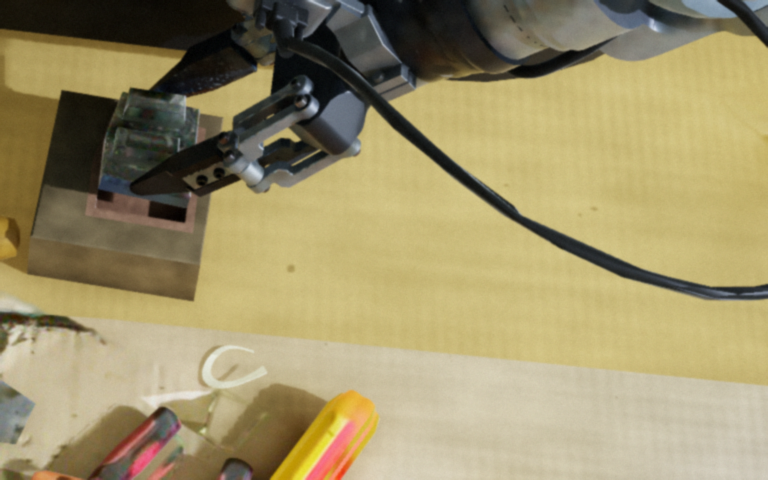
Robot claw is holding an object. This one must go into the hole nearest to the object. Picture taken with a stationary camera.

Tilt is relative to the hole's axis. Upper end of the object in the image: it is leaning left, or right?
right
